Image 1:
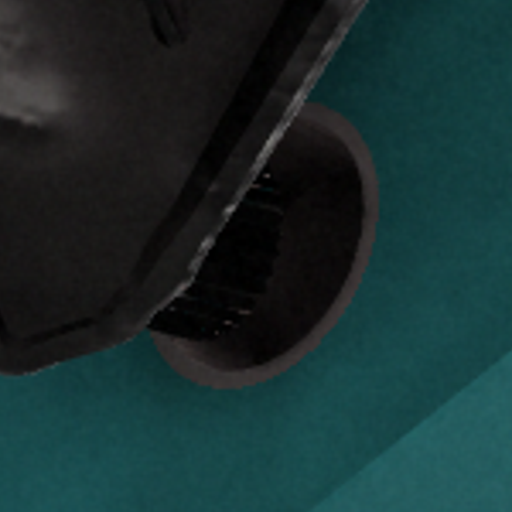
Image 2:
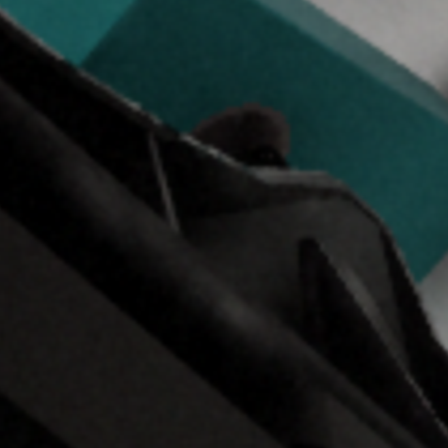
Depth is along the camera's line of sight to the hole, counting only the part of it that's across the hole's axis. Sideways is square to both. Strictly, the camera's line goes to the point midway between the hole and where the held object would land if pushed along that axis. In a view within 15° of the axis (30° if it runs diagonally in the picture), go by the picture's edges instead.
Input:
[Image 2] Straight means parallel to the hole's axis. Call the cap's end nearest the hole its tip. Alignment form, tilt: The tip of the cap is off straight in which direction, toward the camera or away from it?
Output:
The tip is off straight by 11.2° toward the camera.
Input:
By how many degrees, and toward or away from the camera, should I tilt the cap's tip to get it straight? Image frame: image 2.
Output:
11.2 degrees, away from the camera.
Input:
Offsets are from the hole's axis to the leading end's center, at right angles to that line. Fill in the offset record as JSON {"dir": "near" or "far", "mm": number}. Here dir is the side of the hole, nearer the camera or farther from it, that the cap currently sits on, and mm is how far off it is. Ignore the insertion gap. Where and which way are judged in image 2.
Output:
{"dir": "far", "mm": 2}
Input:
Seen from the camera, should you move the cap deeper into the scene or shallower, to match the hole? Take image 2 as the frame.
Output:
Shallower
